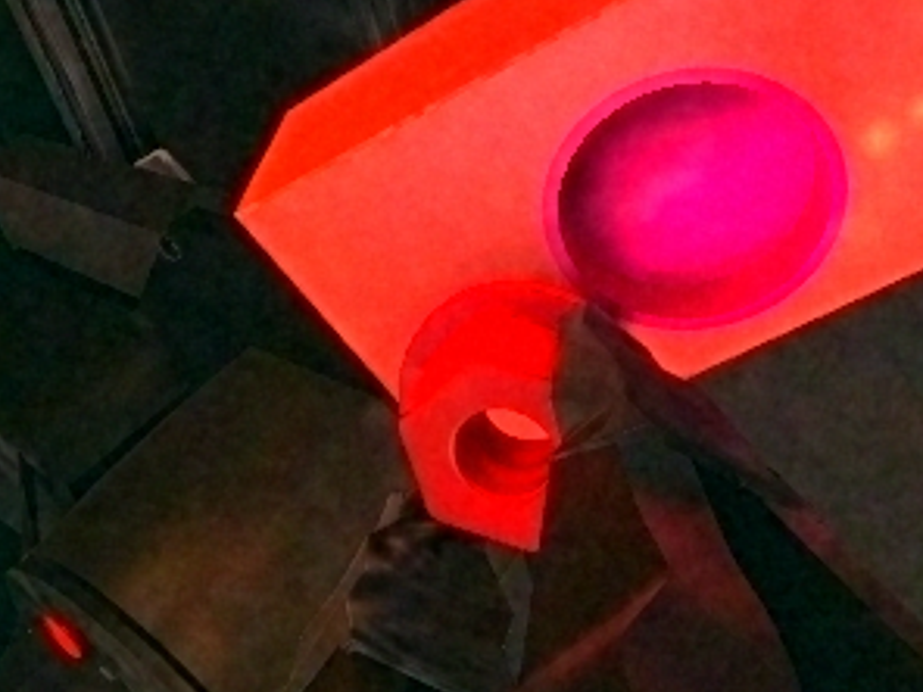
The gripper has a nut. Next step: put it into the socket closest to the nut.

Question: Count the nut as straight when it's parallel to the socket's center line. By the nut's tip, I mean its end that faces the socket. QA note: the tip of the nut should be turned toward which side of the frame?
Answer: Left

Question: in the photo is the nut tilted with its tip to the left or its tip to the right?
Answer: right

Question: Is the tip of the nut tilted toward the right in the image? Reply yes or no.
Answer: yes

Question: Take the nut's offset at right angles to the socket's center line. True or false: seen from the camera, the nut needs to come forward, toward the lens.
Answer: True

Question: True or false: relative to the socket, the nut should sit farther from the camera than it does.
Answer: False

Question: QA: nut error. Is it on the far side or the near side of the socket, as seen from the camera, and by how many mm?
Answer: Far side, 18 mm

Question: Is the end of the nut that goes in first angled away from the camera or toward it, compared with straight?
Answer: away

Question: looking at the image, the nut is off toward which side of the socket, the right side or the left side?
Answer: the left side

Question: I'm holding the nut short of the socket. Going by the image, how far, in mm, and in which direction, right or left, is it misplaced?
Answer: 26 mm, left
